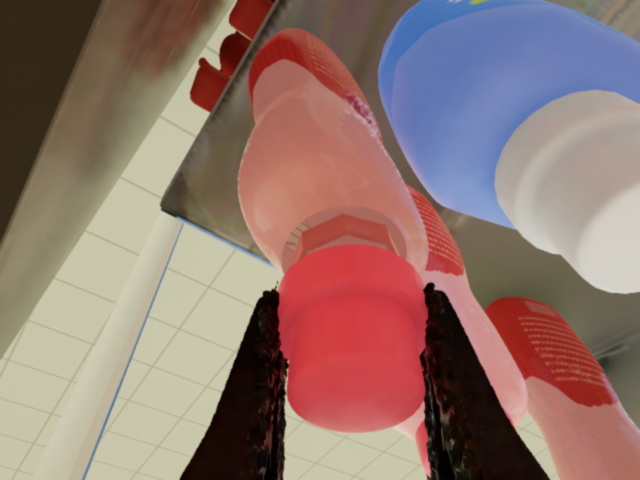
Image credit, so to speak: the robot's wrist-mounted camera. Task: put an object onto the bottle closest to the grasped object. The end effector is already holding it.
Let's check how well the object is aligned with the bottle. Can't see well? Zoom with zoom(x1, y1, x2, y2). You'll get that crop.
zoom(180, 140, 470, 430)
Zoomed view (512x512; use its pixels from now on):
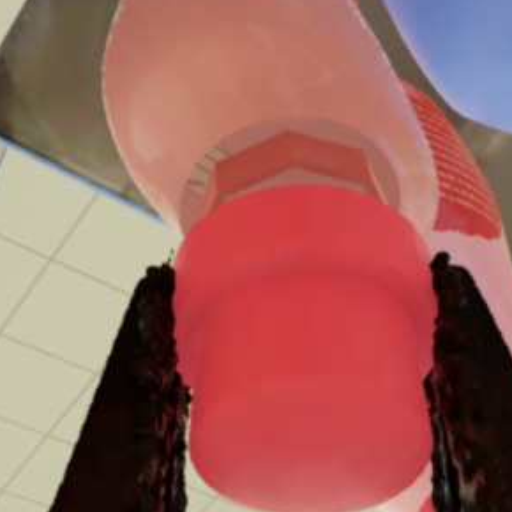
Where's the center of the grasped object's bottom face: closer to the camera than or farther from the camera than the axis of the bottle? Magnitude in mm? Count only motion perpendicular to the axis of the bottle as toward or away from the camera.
farther, 0.1 mm
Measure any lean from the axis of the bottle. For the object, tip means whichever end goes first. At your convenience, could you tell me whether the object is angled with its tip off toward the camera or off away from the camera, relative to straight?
Toward
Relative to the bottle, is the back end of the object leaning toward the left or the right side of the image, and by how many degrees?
Toward the left side, 5 degrees
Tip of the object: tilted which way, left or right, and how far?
5° to the right
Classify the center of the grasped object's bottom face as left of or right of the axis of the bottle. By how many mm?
left, 0.3 mm
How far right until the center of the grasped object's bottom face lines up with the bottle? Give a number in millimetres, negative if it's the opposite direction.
0.3
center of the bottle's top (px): x=296, y=246
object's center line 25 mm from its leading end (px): x=309, y=443
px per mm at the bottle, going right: 6.8
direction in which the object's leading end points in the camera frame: [0.01, -0.61, 0.79]
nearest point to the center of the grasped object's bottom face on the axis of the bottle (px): x=303, y=286
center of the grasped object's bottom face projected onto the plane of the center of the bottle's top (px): x=294, y=247
